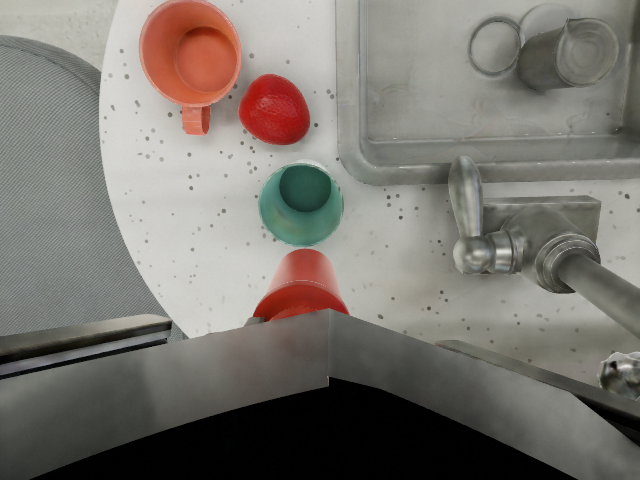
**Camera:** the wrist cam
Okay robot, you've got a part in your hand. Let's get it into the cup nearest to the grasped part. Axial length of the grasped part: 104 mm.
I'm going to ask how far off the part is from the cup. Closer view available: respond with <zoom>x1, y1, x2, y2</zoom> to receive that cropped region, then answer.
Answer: <zoom>150, 150, 430, 430</zoom>
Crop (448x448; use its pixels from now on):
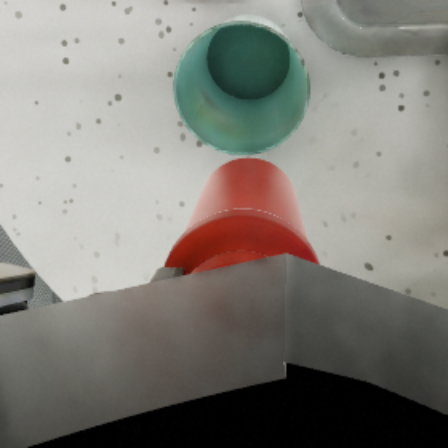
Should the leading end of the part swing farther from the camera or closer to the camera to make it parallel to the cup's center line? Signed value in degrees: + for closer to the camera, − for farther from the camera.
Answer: 4
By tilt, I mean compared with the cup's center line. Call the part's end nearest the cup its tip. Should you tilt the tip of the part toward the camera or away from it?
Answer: toward
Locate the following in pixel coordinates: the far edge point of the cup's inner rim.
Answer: (232,152)
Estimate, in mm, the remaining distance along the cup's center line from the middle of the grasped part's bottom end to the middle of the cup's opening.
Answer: Unclear when looking along the axis: probably 14 to 41 mm. A look from the side would help.
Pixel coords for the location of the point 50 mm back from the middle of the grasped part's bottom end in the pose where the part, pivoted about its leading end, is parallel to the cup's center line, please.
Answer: (241,272)
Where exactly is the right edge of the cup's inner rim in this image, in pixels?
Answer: (306,99)
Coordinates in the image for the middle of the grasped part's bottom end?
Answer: (248,203)
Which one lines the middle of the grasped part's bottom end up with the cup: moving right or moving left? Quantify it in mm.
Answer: left, 7.8 mm
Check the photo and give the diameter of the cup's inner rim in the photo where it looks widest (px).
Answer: 131 px
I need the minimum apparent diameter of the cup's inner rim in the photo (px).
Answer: 127 px
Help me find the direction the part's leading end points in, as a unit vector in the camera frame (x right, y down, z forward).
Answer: [-0.01, -0.20, 0.98]
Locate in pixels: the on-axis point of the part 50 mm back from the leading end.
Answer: (244,258)
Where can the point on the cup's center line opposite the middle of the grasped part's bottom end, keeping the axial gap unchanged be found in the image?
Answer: (237,111)
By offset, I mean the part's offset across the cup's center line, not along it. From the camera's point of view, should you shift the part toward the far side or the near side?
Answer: The near side
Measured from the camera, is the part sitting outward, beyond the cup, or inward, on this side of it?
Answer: Outward
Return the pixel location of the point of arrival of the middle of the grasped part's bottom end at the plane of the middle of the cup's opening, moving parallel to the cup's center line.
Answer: (251,173)
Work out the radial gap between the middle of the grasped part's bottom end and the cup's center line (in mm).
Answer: 30.7 mm
